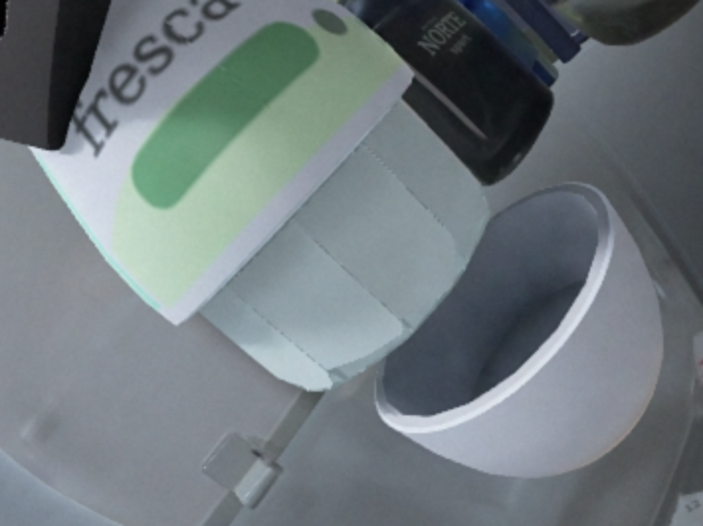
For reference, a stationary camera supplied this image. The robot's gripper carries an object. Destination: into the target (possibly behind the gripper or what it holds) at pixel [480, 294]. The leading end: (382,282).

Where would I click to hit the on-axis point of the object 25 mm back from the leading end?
(272,179)

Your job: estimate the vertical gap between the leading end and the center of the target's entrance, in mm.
13

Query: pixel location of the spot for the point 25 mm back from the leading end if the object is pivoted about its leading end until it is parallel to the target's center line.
(269,183)

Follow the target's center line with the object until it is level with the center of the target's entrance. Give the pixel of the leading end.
(437,331)

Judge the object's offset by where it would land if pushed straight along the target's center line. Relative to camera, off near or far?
Far

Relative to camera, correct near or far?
Near

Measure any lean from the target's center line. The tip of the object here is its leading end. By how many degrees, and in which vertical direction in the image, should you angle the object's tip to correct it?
2° up

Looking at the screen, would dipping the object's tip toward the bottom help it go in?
No

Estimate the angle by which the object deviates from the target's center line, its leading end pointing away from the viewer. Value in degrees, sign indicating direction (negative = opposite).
+3

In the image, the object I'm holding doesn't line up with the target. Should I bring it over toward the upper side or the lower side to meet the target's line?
upper

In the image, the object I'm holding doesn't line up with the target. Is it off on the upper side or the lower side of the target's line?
lower
